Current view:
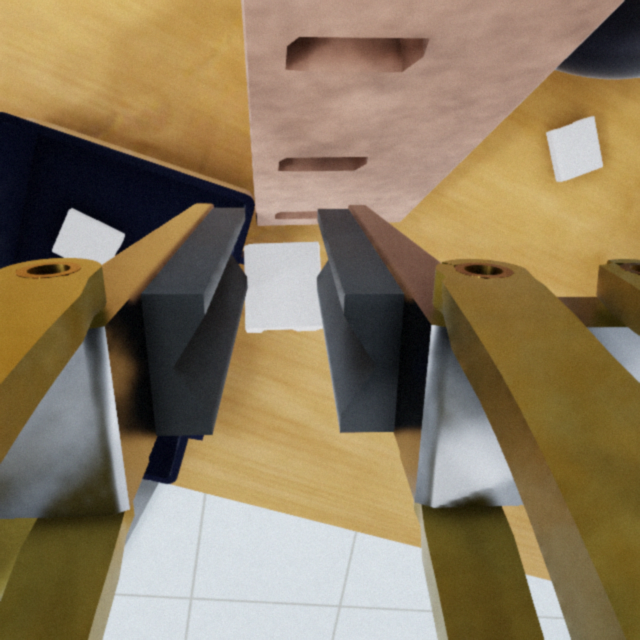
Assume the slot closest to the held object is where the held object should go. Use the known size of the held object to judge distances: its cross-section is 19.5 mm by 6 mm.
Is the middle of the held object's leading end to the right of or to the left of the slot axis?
Left
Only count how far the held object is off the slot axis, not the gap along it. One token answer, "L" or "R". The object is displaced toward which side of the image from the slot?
L
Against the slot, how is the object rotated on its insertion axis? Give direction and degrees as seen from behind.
Anticlockwise 4°
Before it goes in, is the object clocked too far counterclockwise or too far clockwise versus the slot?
counterclockwise
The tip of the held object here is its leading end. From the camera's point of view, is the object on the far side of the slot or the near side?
The near side
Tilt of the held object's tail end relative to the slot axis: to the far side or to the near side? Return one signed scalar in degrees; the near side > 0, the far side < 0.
9
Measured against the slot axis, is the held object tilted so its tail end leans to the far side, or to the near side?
Near side
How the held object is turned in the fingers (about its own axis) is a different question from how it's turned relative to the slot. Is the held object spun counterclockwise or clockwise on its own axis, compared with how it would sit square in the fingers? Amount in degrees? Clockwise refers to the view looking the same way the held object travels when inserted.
Counterclockwise, 2°
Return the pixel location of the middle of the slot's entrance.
[323, 164]
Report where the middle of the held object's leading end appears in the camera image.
[282, 246]
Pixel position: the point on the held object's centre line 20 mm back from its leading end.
[284, 321]
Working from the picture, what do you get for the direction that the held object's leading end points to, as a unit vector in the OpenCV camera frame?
[-0.04, -0.98, 0.21]
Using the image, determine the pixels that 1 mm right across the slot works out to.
3.7
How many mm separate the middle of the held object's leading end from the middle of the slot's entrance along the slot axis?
23.3 mm
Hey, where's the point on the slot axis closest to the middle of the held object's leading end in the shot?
[327, 248]
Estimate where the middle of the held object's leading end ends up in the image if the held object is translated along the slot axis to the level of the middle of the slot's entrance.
[278, 159]
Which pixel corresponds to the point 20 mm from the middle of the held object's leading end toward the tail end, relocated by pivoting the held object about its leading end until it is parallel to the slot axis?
[285, 323]
